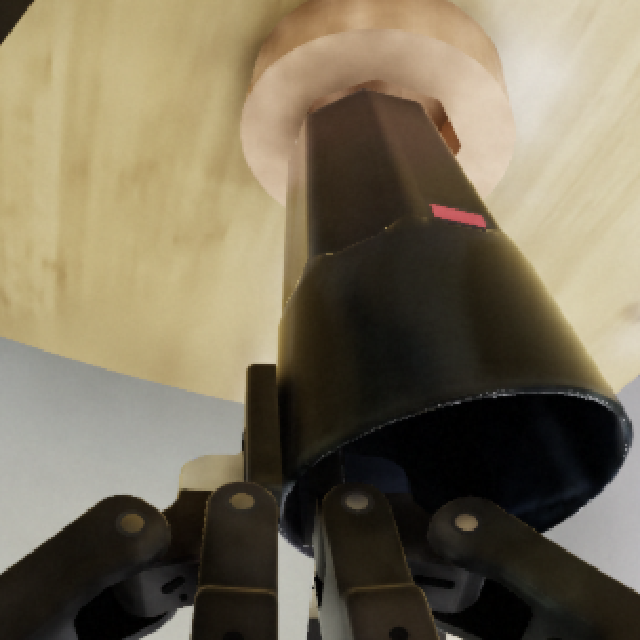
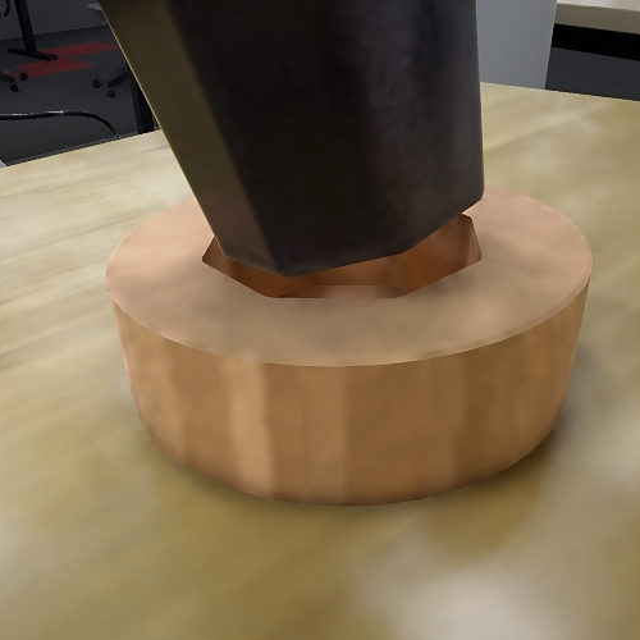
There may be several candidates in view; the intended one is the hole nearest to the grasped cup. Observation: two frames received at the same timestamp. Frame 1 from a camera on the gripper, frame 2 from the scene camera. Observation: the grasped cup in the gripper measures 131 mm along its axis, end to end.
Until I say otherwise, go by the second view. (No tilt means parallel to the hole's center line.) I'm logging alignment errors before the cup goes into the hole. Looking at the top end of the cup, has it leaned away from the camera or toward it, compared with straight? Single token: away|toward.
toward
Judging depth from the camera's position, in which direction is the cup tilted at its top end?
Toward the camera's position
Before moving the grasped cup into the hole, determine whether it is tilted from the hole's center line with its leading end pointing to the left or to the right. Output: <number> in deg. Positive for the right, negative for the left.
13
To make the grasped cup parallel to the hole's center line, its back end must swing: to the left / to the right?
right
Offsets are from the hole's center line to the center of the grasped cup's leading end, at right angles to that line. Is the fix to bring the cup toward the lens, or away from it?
Away from the lens, 4.8 mm.
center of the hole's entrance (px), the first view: [377, 146]
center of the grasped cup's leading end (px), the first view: [365, 154]
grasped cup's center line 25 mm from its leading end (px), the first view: [377, 198]
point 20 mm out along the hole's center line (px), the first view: [376, 186]
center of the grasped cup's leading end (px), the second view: [351, 209]
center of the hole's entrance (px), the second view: [341, 237]
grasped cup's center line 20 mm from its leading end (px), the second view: [324, 109]
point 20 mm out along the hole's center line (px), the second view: [339, 141]
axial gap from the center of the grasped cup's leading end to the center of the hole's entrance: 0.78 cm
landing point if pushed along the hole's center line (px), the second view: [351, 246]
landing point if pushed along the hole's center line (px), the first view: [365, 139]
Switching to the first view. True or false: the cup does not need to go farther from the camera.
False
